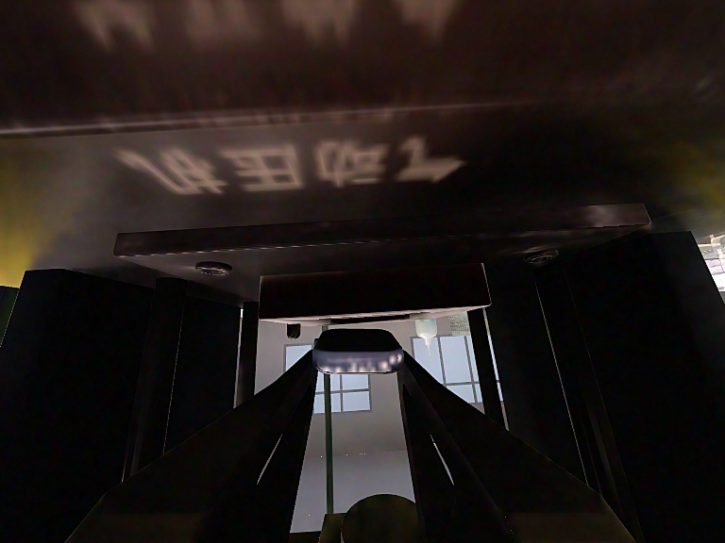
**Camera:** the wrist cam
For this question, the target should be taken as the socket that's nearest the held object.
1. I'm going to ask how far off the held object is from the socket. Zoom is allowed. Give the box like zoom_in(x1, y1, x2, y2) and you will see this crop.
zoom_in(200, 180, 470, 450)
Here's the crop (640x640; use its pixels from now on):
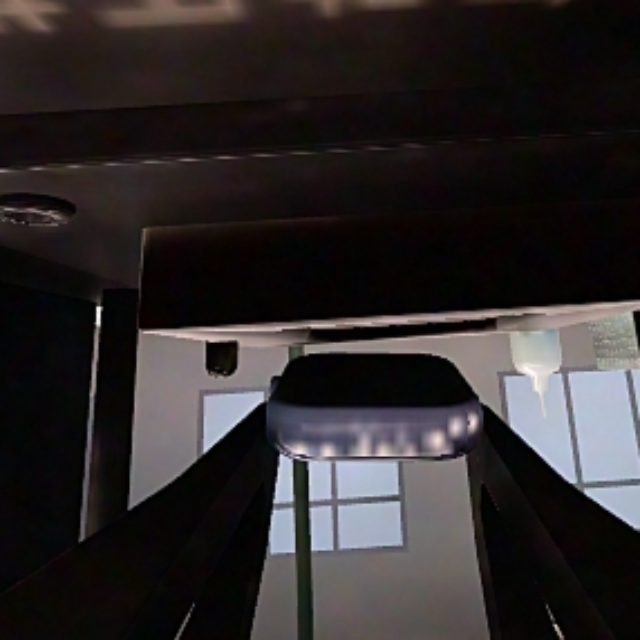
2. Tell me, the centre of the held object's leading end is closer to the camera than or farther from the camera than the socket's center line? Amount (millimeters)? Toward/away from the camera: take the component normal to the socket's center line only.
Can't tell exactly from this view: probably between 4 mm closer and 24 mm farther. A closer look or another angle would help.
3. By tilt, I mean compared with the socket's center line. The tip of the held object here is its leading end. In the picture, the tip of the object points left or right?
right
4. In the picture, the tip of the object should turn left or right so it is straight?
left
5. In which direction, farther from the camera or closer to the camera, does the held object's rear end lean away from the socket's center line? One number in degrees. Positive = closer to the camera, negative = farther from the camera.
-13
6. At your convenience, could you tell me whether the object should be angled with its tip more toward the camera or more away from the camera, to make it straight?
Away
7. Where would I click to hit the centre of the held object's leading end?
[373, 374]
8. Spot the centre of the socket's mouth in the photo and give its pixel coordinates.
[407, 330]
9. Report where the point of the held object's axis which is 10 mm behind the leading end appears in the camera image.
[372, 423]
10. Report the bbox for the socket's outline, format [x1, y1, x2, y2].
[265, 311, 559, 342]
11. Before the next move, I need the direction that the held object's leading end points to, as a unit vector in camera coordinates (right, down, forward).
[0.02, -1.00, 0.03]
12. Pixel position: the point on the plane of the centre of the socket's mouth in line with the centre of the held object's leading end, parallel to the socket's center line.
[371, 333]
